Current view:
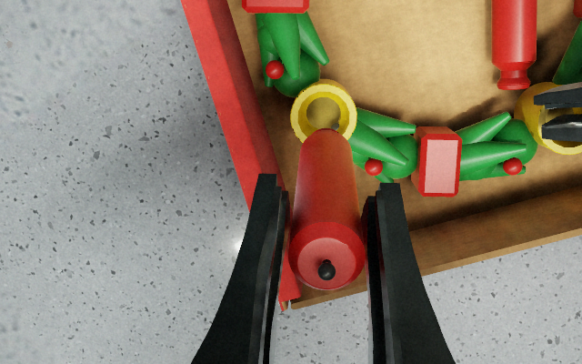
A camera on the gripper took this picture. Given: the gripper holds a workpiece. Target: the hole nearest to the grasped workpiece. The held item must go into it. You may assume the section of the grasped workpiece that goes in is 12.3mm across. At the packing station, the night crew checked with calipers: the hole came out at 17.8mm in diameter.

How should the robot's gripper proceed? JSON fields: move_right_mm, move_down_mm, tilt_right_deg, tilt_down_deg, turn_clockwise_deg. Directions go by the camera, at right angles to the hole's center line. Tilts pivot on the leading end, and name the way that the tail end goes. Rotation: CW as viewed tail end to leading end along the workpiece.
{"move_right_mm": -0.6, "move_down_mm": -5.7, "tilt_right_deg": 0, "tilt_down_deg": -8, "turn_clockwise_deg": 0}
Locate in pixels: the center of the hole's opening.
(323, 117)
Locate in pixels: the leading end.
(325, 144)
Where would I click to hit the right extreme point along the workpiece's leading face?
(344, 145)
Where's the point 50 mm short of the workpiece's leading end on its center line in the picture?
(326, 206)
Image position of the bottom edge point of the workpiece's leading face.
(325, 162)
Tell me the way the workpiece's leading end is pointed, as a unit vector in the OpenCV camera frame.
[0.05, -0.36, 0.93]
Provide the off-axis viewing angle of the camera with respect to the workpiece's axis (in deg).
18°
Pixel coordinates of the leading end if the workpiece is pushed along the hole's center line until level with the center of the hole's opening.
(325, 133)
